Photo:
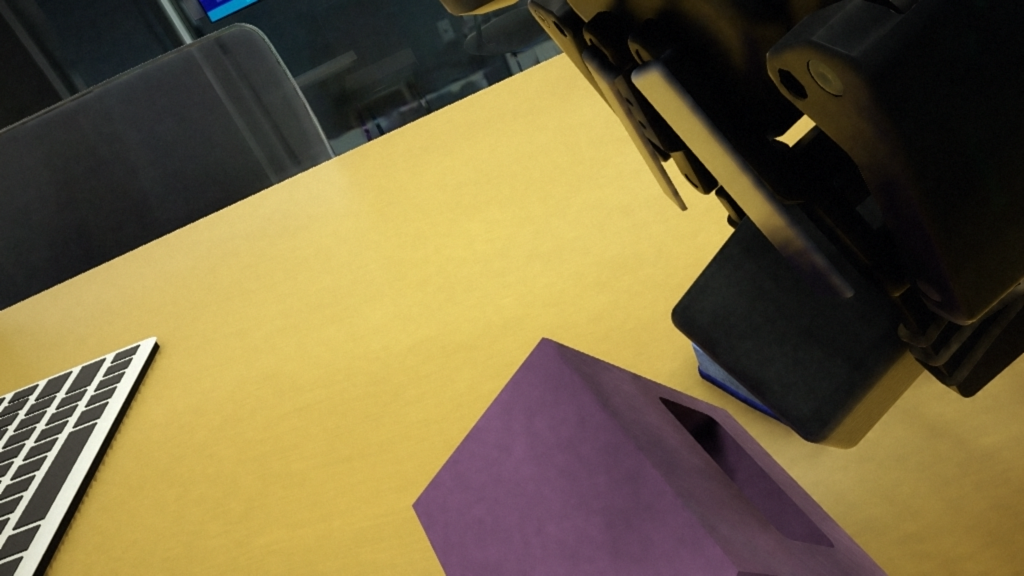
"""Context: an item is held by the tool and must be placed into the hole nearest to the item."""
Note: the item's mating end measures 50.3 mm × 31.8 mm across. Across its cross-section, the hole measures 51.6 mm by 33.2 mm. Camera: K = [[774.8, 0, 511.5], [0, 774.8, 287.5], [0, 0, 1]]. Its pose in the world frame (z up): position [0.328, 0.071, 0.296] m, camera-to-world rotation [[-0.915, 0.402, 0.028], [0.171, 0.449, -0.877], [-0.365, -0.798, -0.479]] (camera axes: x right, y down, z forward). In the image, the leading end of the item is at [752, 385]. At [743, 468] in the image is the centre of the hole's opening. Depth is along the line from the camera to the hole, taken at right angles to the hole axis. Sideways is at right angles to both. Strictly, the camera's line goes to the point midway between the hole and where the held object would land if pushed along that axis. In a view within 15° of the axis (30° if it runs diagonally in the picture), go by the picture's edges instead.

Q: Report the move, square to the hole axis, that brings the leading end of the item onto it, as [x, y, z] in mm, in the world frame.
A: [-7.9, 1.7, -12.8]
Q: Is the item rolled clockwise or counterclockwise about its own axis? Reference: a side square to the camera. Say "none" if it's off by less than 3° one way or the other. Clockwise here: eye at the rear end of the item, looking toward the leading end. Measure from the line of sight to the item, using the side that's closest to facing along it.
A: clockwise
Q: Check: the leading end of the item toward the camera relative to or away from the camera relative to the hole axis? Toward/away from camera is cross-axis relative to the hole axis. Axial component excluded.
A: toward
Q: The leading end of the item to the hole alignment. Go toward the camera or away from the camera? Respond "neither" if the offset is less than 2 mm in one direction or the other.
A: away
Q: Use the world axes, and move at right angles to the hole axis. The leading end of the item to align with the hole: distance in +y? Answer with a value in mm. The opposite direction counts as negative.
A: +1.7
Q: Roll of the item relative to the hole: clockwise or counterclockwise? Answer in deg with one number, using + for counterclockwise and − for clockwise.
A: +7.8
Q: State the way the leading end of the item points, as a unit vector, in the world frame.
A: [0.85, 0.05, -0.53]
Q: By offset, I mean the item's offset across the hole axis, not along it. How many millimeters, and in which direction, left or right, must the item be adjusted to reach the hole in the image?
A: 12.1 mm, right
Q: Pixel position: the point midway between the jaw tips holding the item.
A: [895, 311]
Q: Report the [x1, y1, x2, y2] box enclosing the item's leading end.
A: [663, 319, 844, 454]
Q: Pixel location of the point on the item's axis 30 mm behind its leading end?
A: [830, 293]
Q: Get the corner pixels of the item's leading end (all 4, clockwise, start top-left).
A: [663, 319], [710, 338], [844, 454], [806, 447]
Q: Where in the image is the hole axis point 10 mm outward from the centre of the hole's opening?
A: [768, 441]
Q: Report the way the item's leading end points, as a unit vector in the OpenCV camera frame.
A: [-0.57, 0.79, 0.23]
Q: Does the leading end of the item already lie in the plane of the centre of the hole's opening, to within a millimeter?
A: no
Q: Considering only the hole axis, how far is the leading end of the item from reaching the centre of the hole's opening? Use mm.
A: 20.0 mm
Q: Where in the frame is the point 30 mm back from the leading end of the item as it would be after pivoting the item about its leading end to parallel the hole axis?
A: [832, 294]
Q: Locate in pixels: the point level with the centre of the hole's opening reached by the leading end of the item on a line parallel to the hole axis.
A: [702, 443]
